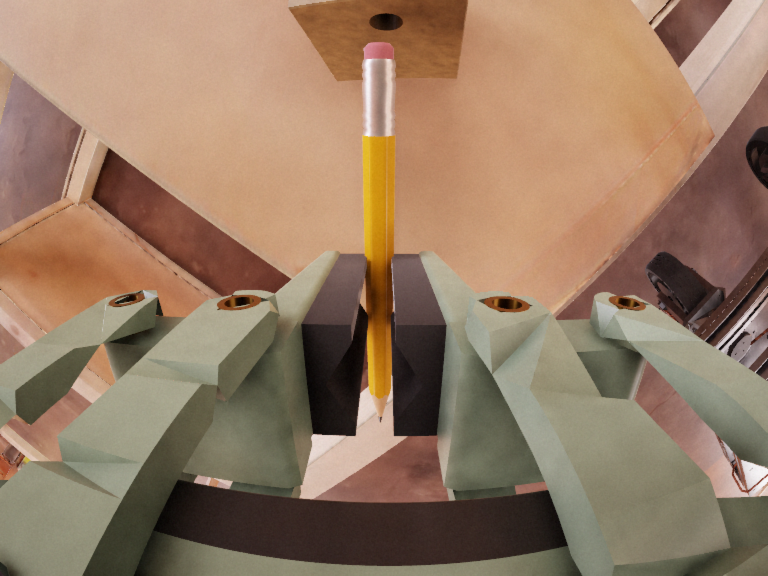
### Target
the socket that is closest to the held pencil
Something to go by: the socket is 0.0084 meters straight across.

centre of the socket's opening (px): (386, 22)
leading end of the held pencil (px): (378, 43)
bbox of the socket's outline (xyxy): [369, 13, 403, 30]
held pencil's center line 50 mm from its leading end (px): (379, 241)
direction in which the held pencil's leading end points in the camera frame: [0.00, -0.86, -0.52]
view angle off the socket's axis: 56°

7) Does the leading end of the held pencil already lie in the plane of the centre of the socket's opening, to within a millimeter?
no
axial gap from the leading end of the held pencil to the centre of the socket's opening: 10 mm
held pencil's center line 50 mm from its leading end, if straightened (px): (374, 261)
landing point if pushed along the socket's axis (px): (379, 10)

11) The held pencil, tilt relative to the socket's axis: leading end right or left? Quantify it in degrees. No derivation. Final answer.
left, 1°

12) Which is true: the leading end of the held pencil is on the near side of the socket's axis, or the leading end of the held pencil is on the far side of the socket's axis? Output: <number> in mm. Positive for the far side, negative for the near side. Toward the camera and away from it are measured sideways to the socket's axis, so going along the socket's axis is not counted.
-5

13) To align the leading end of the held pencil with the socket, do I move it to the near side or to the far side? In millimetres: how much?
far side, 5 mm

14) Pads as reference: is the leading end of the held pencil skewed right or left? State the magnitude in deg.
0°

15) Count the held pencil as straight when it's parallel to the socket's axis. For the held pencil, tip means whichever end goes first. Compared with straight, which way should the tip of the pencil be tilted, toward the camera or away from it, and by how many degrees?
Away from the camera, 23°

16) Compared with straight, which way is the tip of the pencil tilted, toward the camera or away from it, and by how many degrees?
Toward the camera, 23°

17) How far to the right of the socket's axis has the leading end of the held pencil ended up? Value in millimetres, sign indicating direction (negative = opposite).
-2
